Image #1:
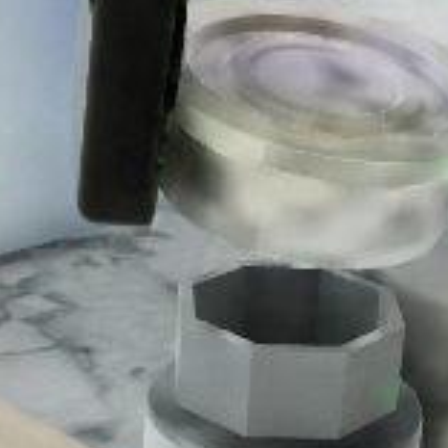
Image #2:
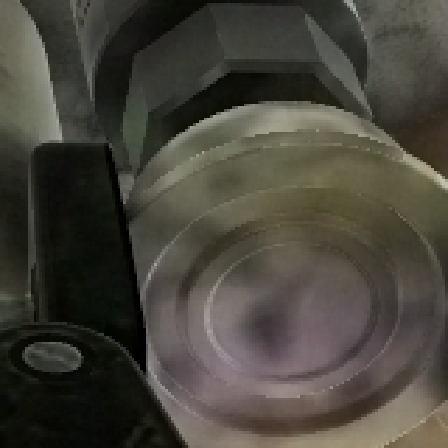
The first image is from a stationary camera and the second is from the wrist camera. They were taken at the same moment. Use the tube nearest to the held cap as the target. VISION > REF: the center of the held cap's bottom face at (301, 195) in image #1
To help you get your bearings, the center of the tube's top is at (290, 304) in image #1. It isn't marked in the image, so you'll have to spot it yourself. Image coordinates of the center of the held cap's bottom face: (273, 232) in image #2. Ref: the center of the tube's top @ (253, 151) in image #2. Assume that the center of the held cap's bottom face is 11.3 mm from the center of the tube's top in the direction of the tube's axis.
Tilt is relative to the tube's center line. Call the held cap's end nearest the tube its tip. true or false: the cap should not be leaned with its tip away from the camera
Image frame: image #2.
true
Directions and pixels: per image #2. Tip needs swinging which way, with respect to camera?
Toward the camera.
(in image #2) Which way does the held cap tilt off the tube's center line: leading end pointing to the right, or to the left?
Right
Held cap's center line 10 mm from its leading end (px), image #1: (321, 101)
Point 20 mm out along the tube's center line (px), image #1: (304, 110)
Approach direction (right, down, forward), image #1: [-0.09, 0.88, 0.46]
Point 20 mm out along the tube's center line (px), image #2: (299, 293)
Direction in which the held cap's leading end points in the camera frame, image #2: [0.01, -0.51, 0.86]
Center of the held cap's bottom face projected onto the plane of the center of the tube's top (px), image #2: (248, 155)
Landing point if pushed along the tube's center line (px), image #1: (293, 302)
